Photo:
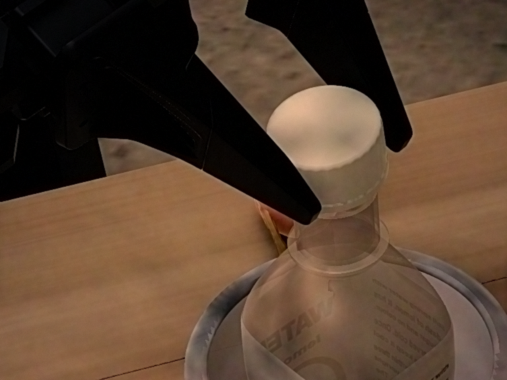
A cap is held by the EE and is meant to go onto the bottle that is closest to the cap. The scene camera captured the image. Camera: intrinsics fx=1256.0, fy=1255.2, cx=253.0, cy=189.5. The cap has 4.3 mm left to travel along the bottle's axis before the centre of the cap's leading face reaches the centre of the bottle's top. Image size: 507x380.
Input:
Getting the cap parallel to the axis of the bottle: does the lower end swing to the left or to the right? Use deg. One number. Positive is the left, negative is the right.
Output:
+4

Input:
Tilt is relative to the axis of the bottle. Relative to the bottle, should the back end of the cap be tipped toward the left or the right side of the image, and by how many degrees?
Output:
Toward the right side, 4 degrees

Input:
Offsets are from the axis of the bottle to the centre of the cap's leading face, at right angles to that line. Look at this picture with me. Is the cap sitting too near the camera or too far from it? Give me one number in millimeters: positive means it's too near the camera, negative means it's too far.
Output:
-3.7 mm

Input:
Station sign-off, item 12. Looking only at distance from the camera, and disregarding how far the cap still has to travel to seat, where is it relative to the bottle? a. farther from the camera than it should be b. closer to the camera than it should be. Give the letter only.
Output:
a

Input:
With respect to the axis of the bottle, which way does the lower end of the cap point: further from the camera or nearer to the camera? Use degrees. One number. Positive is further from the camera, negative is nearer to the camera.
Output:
+9

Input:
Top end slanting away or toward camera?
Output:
toward
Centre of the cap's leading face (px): (331, 170)
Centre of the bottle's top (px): (333, 190)
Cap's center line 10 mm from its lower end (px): (327, 146)
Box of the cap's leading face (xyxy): [275, 129, 388, 214]
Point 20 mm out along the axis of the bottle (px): (328, 134)
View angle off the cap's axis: 43°
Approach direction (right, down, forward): [0.11, 0.77, 0.62]
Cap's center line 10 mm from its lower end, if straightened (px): (329, 142)
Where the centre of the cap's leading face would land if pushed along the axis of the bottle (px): (333, 182)
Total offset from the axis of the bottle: 3.7 mm
